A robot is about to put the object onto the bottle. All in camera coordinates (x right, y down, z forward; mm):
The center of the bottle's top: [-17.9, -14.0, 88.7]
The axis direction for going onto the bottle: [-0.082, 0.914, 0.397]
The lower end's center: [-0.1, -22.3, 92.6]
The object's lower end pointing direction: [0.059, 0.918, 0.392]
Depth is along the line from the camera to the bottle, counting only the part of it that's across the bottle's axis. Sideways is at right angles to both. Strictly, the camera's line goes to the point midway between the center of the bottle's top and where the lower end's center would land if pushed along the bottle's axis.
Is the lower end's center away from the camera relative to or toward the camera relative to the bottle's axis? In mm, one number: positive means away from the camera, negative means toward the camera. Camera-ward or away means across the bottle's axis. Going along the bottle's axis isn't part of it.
5.4
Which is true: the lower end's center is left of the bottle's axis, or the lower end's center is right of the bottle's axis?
right
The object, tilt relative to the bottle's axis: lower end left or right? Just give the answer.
right
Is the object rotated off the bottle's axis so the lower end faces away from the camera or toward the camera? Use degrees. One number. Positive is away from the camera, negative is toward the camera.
-1.0
